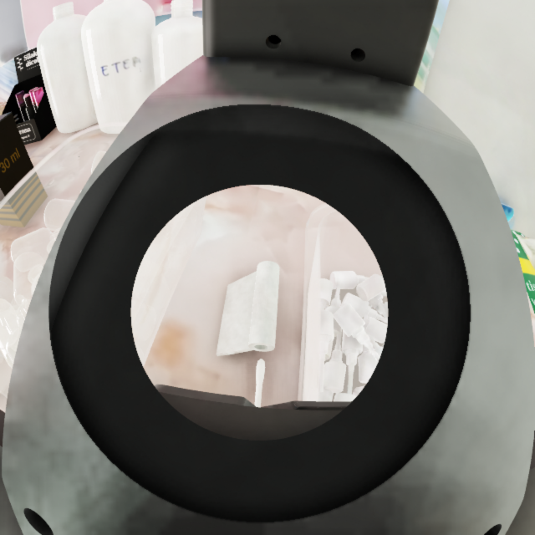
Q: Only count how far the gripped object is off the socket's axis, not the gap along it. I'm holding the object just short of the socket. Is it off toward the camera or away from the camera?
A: It's off away from the camera.
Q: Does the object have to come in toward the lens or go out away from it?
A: in
